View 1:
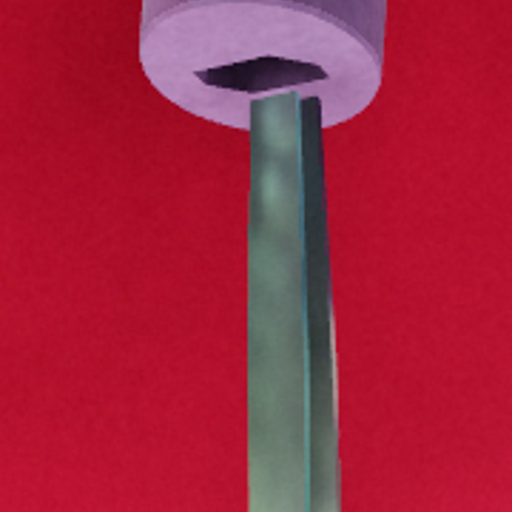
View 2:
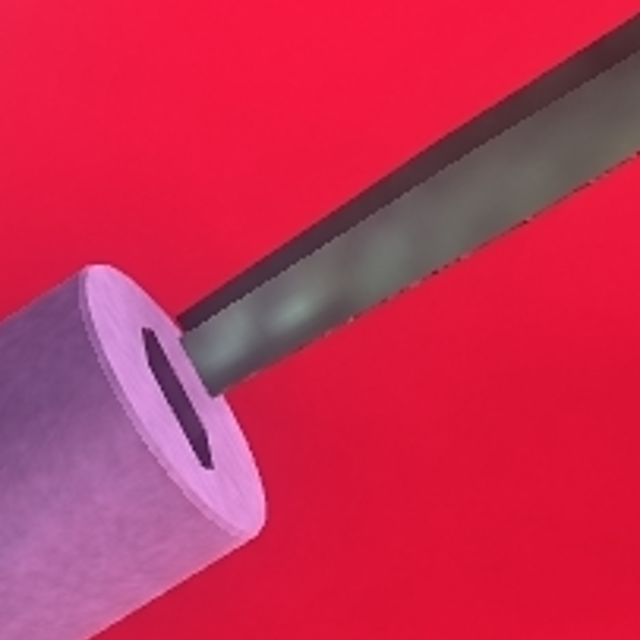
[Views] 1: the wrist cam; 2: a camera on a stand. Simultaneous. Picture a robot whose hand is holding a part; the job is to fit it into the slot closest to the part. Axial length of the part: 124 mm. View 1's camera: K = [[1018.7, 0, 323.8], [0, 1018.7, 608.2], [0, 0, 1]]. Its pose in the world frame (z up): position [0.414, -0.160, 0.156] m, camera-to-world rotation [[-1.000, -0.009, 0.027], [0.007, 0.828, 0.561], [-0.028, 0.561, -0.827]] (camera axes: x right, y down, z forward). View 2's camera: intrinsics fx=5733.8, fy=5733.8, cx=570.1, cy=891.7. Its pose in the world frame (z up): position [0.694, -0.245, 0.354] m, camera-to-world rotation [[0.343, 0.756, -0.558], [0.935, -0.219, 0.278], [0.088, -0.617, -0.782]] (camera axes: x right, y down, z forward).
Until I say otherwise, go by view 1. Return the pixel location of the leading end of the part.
(284, 96)
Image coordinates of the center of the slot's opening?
(260, 75)
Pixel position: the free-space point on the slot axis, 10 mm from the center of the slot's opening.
(253, 178)
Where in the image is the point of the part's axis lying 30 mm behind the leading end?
(292, 413)
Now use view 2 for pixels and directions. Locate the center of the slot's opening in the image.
(177, 398)
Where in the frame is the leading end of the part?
(190, 360)
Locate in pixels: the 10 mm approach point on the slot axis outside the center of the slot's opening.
(289, 327)
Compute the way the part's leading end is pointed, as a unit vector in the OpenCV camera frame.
[-0.85, 0.51, 0.12]
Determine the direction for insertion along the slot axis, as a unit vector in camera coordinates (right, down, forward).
[-0.83, 0.49, 0.25]
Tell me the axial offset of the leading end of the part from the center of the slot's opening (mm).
1.9 mm
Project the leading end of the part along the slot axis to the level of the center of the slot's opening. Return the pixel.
(168, 373)
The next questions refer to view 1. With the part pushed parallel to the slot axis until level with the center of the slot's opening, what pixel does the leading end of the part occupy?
(286, 76)
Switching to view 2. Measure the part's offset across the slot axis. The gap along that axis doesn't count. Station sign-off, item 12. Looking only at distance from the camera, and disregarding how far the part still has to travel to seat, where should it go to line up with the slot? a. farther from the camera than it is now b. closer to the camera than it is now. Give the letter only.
b
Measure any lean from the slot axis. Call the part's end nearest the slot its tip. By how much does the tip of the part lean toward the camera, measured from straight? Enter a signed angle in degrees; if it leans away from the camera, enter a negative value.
8°
